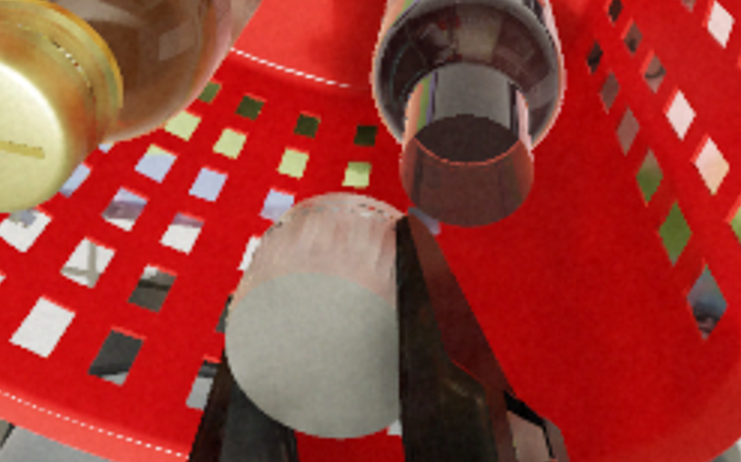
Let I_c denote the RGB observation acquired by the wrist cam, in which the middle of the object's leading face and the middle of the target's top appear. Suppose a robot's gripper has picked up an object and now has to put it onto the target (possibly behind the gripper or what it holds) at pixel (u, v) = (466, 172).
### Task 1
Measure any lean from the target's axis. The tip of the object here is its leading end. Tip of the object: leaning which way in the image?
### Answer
Right
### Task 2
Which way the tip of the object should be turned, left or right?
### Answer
It should be turned to the left.
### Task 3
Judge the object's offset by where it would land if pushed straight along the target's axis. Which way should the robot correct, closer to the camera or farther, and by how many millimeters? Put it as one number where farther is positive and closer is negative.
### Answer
-13 mm
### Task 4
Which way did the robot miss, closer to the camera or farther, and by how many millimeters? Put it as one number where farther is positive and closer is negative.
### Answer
+13 mm
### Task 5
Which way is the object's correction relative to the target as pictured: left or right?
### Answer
Right
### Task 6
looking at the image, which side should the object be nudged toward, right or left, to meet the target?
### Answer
right
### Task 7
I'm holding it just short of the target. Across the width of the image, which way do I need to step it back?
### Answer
To the right.
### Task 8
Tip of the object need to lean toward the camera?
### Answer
Yes
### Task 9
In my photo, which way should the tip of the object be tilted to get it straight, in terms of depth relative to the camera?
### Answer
Toward the camera
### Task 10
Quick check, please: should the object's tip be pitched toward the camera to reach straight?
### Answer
Yes
